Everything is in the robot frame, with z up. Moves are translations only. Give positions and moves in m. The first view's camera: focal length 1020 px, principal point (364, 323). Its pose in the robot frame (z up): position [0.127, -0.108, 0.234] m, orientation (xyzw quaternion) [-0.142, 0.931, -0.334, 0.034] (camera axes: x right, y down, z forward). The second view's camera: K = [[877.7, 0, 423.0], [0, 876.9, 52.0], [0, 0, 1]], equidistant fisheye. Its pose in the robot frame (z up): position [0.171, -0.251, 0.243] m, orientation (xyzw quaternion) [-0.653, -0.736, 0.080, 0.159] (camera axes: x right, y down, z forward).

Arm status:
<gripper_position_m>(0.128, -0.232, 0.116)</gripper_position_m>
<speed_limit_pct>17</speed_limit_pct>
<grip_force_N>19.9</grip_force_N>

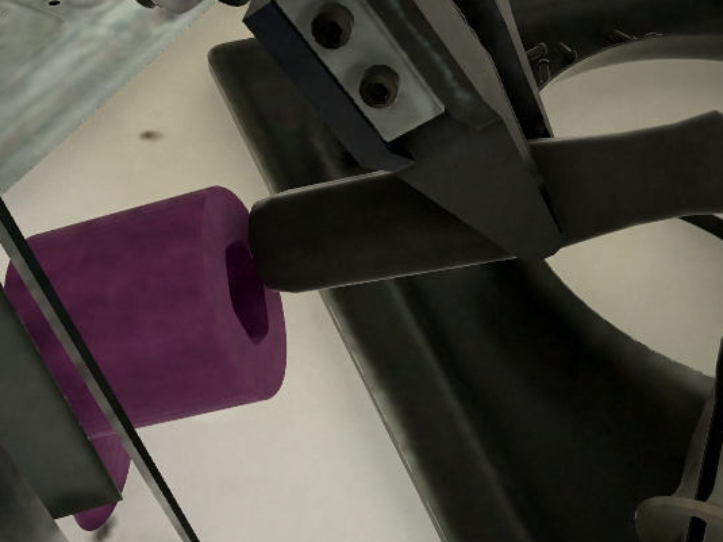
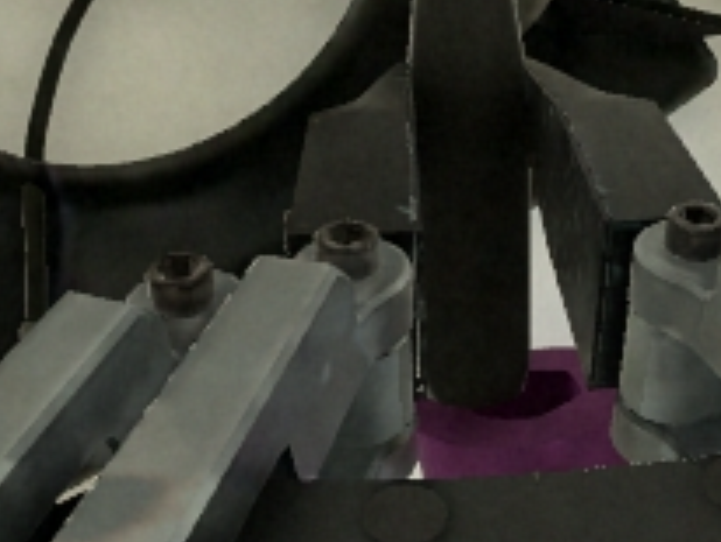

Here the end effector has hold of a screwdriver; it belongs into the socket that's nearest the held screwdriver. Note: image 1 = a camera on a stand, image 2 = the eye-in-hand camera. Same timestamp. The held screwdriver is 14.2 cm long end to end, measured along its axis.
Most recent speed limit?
17%
